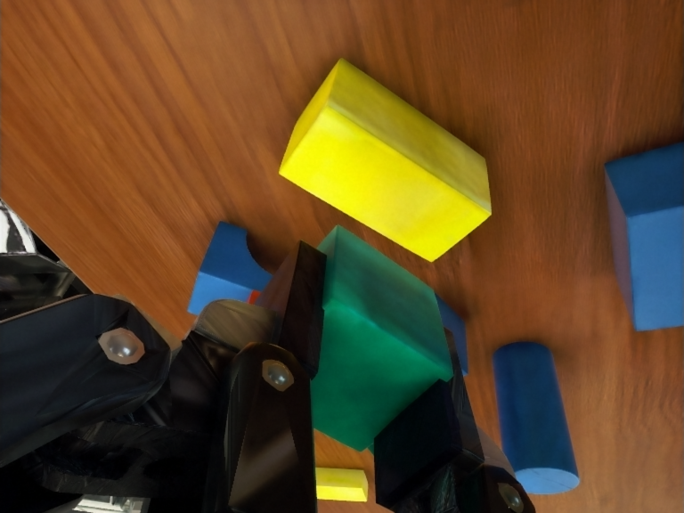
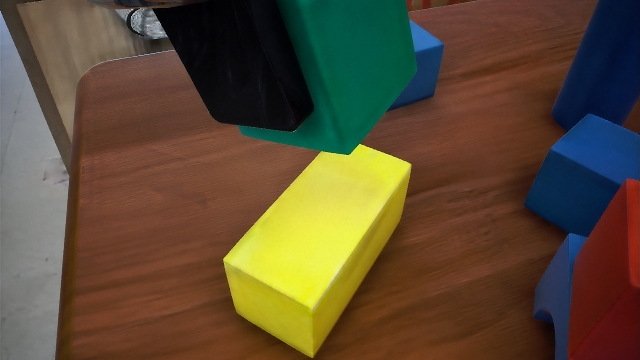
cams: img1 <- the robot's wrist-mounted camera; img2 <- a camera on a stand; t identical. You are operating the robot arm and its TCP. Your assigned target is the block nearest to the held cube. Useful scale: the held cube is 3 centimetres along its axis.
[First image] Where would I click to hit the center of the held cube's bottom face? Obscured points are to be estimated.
(350, 296)
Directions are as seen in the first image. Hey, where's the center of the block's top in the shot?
(385, 195)
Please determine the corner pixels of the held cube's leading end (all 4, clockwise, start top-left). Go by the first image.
(337, 221), (434, 289), (360, 360), (268, 304)
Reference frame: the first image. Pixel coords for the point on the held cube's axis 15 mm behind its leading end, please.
(349, 335)
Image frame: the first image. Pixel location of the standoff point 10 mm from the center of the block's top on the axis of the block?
(384, 217)
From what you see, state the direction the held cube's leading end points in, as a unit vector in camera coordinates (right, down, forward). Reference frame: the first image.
[0.03, -0.50, 0.87]
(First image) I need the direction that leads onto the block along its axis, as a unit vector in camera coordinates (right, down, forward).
[0.11, -0.72, 0.69]
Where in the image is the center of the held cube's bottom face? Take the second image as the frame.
(329, 104)
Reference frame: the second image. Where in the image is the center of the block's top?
(326, 206)
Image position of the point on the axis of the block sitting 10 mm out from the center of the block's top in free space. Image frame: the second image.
(326, 181)
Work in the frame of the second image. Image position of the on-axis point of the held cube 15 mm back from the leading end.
(308, 40)
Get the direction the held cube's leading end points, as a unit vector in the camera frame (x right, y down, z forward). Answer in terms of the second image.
[0.29, 0.73, 0.62]
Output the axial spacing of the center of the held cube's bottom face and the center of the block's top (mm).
40.0
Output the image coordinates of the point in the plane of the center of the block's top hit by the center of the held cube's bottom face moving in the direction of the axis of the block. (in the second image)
(328, 223)
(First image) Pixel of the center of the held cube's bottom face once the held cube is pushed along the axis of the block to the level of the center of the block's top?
(363, 193)
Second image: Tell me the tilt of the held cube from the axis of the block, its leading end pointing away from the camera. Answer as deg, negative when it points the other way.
-4
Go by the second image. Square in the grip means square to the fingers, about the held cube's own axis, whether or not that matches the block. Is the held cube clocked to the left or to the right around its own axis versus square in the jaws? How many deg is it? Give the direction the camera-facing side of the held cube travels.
2° left
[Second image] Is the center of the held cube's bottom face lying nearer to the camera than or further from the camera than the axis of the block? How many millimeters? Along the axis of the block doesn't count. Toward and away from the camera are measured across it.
6.6 mm nearer
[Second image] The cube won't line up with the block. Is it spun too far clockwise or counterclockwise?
It's spun 3° too far clockwise.
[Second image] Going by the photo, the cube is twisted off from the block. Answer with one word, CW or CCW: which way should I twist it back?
CCW
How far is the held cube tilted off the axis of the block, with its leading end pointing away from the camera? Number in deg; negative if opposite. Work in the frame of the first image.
17
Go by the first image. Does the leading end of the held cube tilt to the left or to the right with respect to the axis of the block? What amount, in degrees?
4° left
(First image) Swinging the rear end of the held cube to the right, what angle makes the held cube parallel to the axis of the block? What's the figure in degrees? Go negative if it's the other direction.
-4
